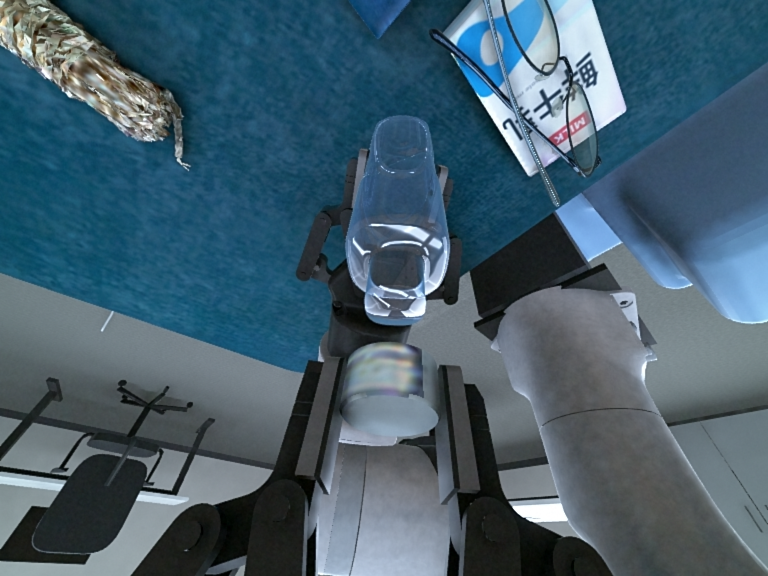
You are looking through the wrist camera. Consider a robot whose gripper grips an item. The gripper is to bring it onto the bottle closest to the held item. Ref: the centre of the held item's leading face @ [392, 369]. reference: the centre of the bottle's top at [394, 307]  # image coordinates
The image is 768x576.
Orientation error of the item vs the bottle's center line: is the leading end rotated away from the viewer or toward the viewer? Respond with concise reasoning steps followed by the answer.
Leading end at [392, 369]
10 mm back along its center line: [391, 394]
If it were straight, that would be at [390, 395]
The difference has a component of 0.6 px toward the viewer
At about 1.17 px/mm, that's 0.6 / 1.17 = 0.5 mm
Its back end leans asin(0.5 / 10) = 3° that way, so its leading end points away from the viewer
Answer: Away
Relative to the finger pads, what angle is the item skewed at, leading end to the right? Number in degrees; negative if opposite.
-1
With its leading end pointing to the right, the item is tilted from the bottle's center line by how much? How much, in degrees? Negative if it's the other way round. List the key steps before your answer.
Leading end at [392, 369]
10 mm back along its center line: [391, 394]
If it were straight, that would be at [390, 395]
The difference has a component of 0.0 px to the right
At about 2.86 px/mm, that's 0.0 / 2.86 = 0.0 mm
Its back end leans asin(0.0 / 10) = 0° that way
Answer: 0
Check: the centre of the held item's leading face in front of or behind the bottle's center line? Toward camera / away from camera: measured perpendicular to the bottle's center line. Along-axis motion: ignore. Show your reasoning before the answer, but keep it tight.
Leading end at [392, 369], bottle at [394, 307]
Gap along the axis ≈ 24.3 mm
Pushed straight on, it lands at [394, 317]
Its miss has a component of 9.9 px away from the viewer
Scale that way ≈ 1.46 px/mm
Offset = 9.9 / 1.46 = 6.8 mm
Answer: Behind
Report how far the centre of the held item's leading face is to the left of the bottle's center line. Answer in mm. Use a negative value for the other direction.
0.0
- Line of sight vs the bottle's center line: 51°
